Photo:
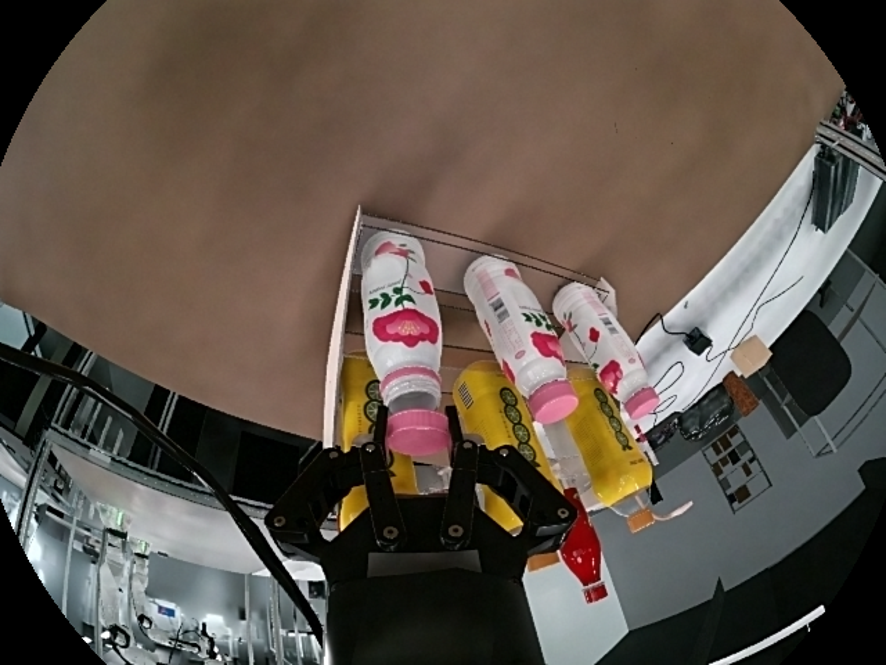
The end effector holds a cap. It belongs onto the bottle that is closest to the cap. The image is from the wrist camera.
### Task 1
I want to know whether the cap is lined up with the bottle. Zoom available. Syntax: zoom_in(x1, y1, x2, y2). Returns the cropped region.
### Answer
zoom_in(330, 330, 470, 470)
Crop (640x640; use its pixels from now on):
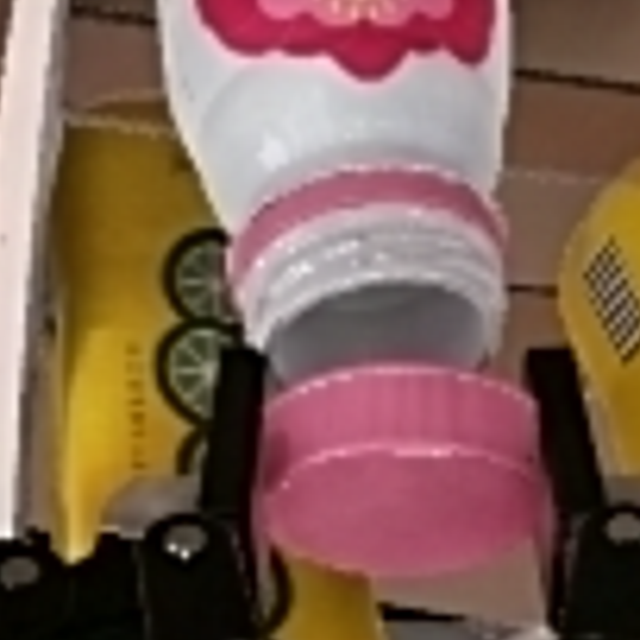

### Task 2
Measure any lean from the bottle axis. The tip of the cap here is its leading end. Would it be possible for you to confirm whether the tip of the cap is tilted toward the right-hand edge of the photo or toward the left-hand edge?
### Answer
It is tilted toward the right-hand edge.

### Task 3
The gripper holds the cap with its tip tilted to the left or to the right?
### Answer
The tip is tilted to the right.

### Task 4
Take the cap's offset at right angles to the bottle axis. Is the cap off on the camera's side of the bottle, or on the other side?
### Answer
the other side

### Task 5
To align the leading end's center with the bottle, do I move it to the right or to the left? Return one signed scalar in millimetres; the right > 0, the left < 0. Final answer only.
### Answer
-0.4

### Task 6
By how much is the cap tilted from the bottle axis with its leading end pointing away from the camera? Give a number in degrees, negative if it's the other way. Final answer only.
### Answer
-1.0

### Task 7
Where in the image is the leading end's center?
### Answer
(400, 441)

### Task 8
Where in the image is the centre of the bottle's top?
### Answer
(382, 349)

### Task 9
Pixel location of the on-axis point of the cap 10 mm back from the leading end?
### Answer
(402, 506)

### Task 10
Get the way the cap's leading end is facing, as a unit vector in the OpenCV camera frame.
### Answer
[-0.07, -0.70, 0.71]

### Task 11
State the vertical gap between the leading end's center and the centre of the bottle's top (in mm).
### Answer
12.9

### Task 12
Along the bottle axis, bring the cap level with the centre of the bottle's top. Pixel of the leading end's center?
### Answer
(387, 364)

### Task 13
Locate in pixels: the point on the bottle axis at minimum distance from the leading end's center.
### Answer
(395, 427)
